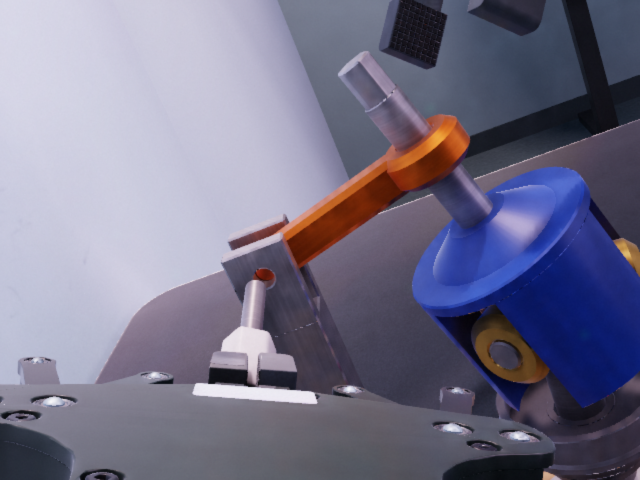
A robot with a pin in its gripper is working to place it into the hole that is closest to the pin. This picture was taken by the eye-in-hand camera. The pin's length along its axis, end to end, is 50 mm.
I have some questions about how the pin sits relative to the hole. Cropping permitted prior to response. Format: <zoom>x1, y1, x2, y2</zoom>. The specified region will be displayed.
<zoom>210, 230, 330, 350</zoom>
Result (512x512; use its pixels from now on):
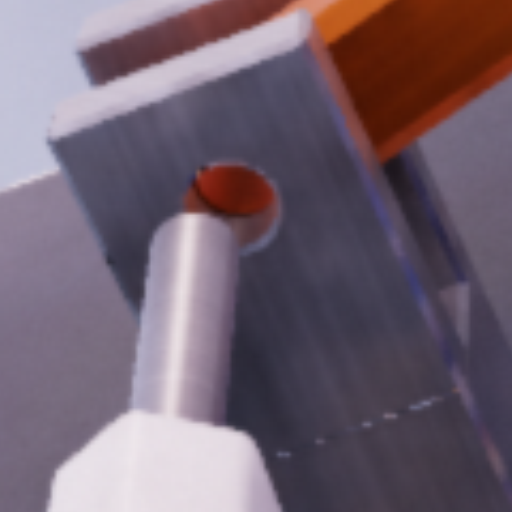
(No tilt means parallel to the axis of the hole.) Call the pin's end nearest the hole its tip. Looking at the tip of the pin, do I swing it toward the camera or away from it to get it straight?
Away
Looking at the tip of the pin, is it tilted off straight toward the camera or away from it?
Toward
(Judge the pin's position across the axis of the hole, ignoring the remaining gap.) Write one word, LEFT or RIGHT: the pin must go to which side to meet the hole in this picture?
RIGHT
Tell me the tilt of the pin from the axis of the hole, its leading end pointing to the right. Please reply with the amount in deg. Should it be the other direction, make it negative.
-3
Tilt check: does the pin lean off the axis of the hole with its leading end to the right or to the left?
left
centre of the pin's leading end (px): (196, 242)
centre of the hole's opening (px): (230, 207)
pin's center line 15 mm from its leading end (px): (182, 370)
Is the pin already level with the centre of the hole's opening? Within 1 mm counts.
no
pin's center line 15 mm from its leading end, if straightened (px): (174, 344)
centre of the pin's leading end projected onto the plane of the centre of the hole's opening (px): (204, 202)
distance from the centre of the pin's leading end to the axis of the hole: 1.9 mm
